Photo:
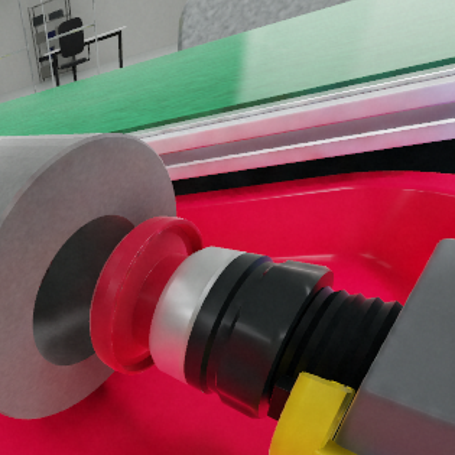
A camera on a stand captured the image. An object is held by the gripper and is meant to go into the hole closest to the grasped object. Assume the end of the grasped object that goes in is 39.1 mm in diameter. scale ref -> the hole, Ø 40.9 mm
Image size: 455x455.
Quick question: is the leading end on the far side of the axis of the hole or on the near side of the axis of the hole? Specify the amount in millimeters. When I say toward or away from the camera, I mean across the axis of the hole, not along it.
far side, 7.1 mm
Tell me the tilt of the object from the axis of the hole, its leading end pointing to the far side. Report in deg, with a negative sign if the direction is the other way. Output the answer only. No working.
2
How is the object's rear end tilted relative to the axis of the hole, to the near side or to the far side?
near side
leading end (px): (131, 291)
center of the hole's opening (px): (93, 295)
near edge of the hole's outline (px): (43, 276)
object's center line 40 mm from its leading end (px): (363, 370)
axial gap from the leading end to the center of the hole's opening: 5.0 mm
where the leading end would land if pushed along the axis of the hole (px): (114, 284)
